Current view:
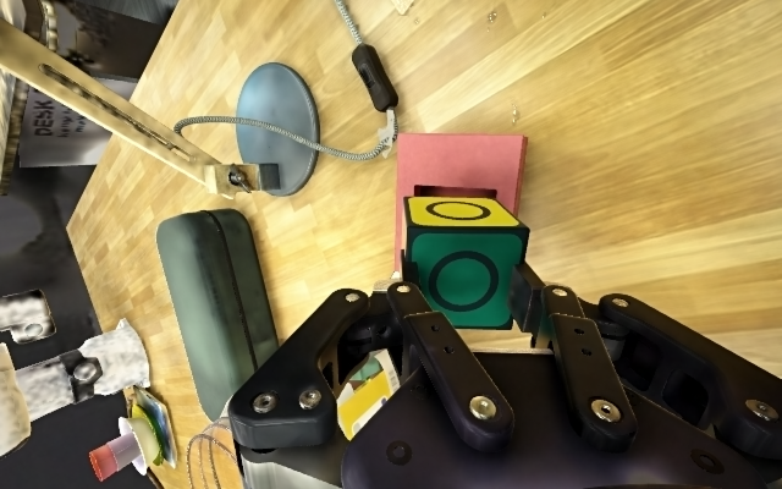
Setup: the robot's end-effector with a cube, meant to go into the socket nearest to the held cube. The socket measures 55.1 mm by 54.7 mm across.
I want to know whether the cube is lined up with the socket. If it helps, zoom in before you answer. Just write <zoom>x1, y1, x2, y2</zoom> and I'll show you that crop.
<zoom>380, 190, 550, 360</zoom>
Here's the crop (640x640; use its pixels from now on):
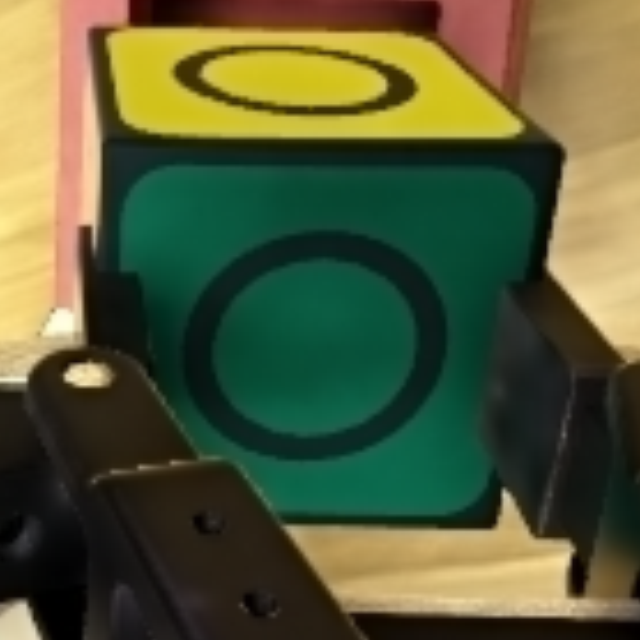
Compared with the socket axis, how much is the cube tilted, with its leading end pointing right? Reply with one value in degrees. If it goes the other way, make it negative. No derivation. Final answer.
-17
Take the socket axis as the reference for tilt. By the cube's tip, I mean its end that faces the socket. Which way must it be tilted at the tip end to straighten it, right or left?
right
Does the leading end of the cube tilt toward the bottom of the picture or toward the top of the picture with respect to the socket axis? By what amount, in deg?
Up, 6°
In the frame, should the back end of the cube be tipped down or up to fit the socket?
up
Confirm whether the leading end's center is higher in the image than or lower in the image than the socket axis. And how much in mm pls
Lower, 1.1 mm
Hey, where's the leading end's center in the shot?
[248, 187]
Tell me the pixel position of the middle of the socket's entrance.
[268, 142]
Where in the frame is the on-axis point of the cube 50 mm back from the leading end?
[306, 331]
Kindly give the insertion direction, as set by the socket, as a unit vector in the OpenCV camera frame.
[0.30, -0.26, 0.92]
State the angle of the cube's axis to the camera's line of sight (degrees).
23°
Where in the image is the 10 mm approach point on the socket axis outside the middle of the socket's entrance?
[260, 154]
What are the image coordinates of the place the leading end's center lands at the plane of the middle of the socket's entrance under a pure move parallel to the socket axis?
[273, 148]
